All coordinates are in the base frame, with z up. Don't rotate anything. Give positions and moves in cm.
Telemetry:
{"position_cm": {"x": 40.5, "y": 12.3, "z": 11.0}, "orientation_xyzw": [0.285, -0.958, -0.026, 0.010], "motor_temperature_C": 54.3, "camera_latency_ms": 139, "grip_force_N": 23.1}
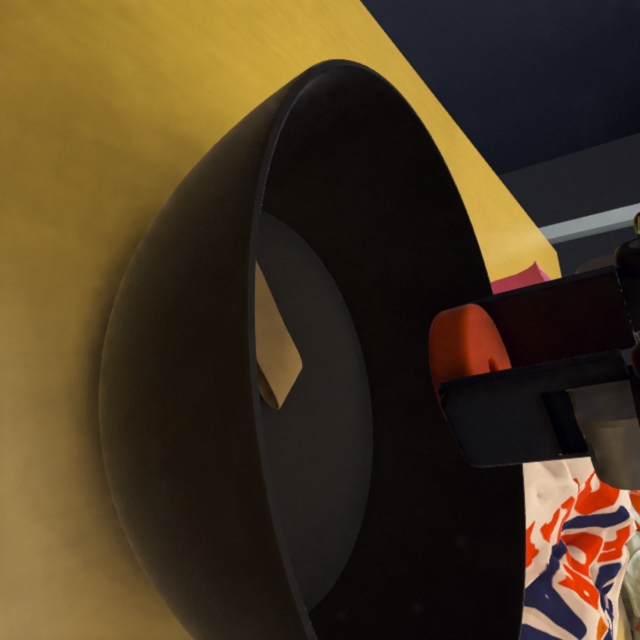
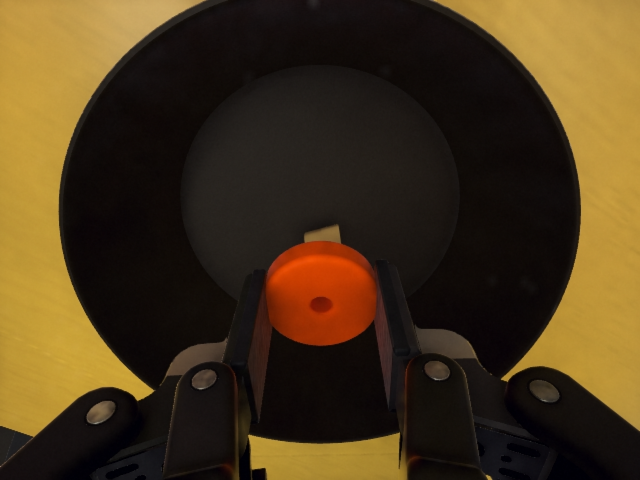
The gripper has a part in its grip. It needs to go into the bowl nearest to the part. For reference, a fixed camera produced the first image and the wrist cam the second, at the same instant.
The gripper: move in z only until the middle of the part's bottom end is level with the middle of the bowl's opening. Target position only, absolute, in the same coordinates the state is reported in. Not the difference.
{"x": 40.5, "y": 12.3, "z": 10.7}
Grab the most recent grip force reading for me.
23.1 N
